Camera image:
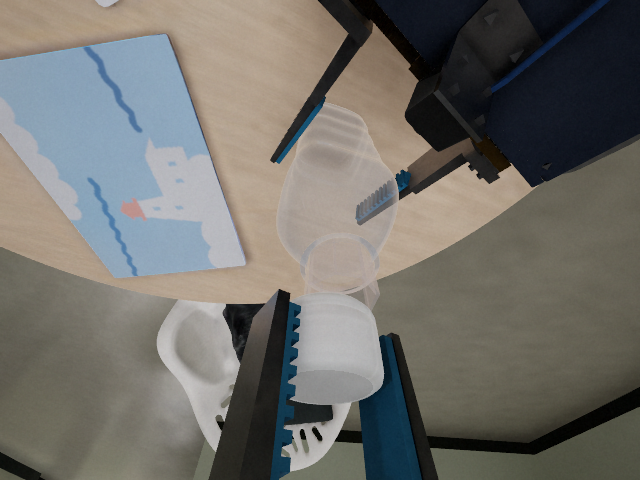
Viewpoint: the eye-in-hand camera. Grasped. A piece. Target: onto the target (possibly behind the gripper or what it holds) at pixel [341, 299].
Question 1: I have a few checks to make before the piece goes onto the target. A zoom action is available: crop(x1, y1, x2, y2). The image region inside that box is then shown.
crop(250, 230, 420, 400)
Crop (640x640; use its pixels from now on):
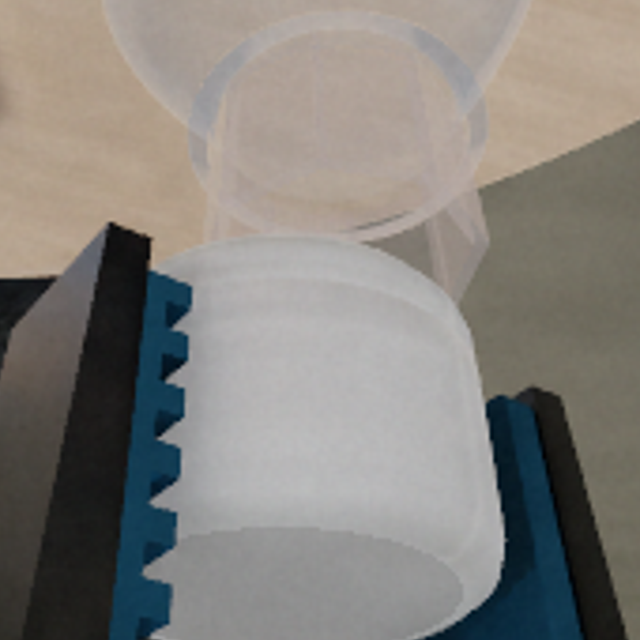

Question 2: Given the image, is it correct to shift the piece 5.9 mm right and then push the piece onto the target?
No. Swing the piece's back end 6° towards the camera, pivoting on its leading end. Then make that move, and slide it straight on.
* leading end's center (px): [282, 330]
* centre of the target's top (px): [343, 260]
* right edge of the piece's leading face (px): [460, 326]
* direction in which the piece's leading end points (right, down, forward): [0.01, -0.67, 0.74]
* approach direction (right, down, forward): [0.01, -0.60, 0.80]
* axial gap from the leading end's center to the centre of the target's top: 7.4 mm
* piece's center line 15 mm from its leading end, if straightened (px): [283, 494]
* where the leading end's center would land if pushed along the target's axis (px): [281, 266]
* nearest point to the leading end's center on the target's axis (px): [347, 325]
